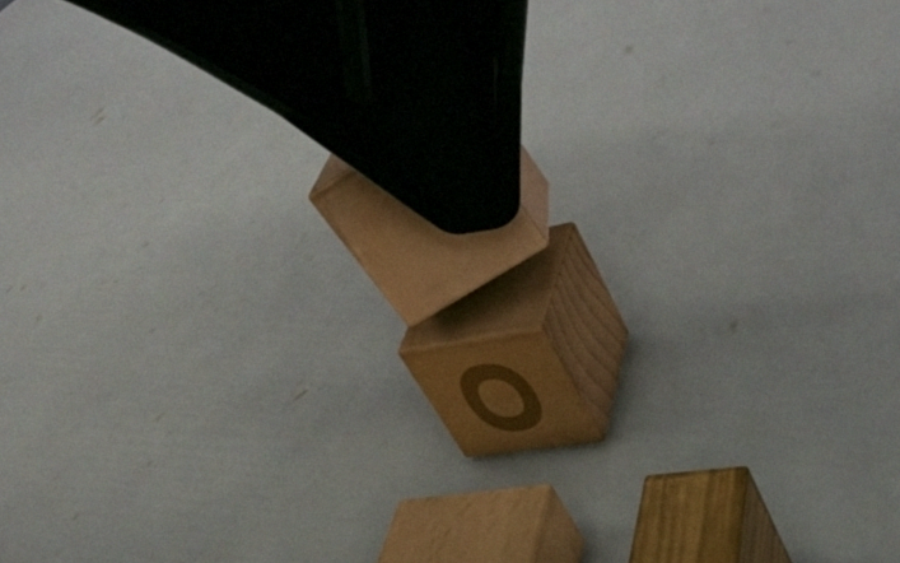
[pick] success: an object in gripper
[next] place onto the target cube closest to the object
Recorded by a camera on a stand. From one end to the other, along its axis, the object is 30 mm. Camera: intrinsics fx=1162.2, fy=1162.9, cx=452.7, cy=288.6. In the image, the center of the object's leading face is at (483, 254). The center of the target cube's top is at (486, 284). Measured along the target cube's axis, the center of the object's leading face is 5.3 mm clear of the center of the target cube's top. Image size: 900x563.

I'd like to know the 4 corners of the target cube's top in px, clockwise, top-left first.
(438, 248), (575, 218), (542, 327), (393, 353)
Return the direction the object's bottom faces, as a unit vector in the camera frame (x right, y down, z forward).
[0.57, 0.76, 0.31]
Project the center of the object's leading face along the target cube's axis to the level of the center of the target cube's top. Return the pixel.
(495, 275)
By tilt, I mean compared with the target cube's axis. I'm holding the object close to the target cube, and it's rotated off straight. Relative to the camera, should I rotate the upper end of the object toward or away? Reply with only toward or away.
toward
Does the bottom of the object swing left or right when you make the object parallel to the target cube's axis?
Left
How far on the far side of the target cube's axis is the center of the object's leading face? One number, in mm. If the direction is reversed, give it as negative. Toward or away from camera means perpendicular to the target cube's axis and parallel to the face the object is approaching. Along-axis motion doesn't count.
1.2
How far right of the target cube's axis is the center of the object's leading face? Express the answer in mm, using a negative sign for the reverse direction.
2.3
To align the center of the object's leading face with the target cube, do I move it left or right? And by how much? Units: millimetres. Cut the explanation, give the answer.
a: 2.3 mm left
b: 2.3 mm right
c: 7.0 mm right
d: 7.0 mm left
a
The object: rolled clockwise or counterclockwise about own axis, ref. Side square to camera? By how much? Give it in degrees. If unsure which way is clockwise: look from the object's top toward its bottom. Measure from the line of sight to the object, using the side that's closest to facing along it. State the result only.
Clockwise, 16°
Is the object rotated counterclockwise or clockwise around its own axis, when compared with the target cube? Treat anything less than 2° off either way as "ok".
Counterclockwise
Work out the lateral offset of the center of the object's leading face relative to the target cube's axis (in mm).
2.6 mm
